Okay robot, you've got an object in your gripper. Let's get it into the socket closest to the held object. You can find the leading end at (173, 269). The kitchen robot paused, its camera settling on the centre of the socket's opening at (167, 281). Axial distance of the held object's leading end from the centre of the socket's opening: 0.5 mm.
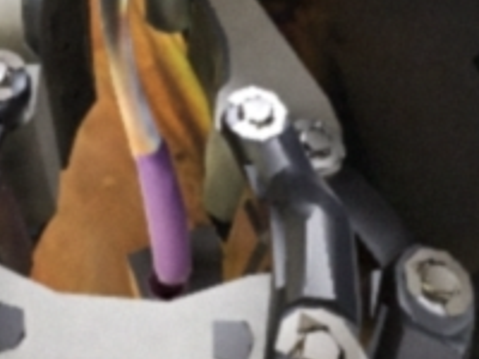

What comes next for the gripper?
Shift the object 2.6 mm left and 4.1 mm closer to the camera. Then push it straight in.
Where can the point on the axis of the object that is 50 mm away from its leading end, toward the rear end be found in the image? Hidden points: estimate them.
(162, 176)
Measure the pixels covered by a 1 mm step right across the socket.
2.9
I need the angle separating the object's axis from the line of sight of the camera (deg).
31.4°
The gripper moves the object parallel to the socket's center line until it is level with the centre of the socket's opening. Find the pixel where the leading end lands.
(173, 269)
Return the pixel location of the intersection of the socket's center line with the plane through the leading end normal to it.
(167, 280)
